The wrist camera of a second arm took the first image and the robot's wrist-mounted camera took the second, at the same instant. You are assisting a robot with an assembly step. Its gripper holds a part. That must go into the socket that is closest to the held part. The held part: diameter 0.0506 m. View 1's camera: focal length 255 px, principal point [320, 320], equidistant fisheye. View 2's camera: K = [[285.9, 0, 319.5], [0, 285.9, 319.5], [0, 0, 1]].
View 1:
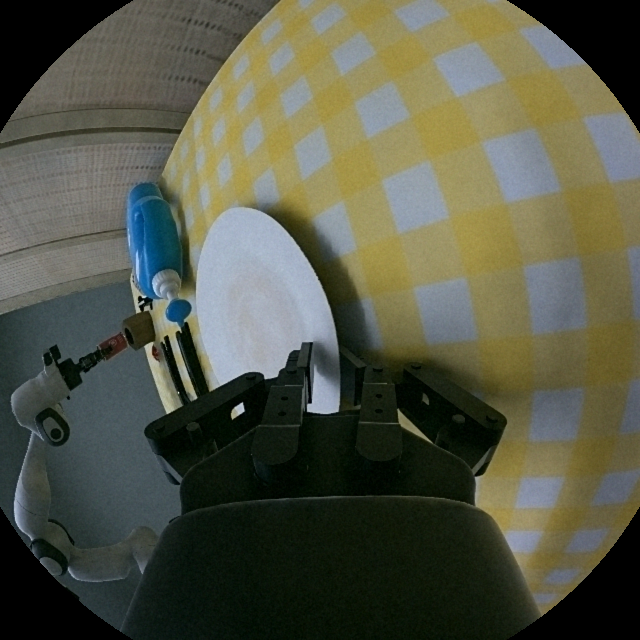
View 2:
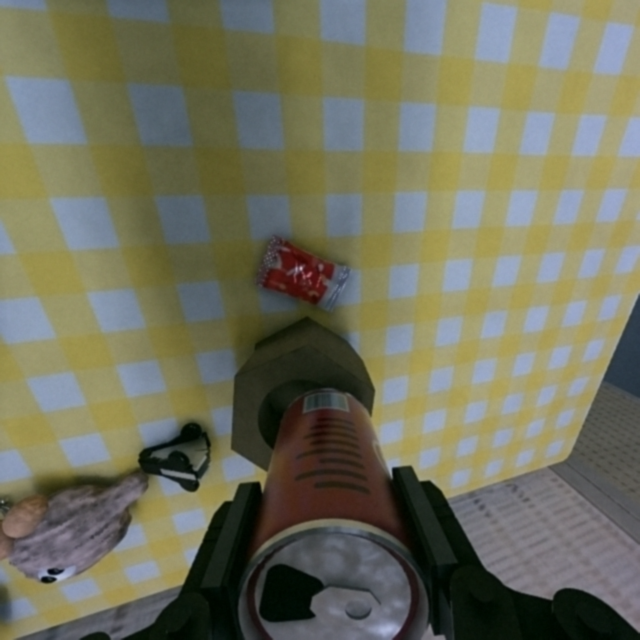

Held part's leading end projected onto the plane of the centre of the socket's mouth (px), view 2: [326, 416]

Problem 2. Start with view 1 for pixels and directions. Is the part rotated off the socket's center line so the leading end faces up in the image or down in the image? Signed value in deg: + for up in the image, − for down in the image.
1
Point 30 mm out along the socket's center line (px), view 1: [120, 340]
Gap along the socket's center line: 14.3 mm
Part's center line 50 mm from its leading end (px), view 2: [329, 502]
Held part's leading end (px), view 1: [124, 339]
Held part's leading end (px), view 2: [326, 430]

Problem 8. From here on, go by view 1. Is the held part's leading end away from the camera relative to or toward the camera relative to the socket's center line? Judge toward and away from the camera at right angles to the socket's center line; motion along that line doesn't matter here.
Away
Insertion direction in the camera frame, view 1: [0.39, -0.40, 0.83]
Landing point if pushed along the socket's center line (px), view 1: [128, 337]
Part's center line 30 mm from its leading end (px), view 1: [116, 344]
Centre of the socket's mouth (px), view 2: [301, 420]

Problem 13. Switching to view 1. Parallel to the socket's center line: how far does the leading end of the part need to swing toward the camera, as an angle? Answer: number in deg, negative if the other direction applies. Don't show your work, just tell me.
-1
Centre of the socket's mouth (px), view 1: [129, 336]
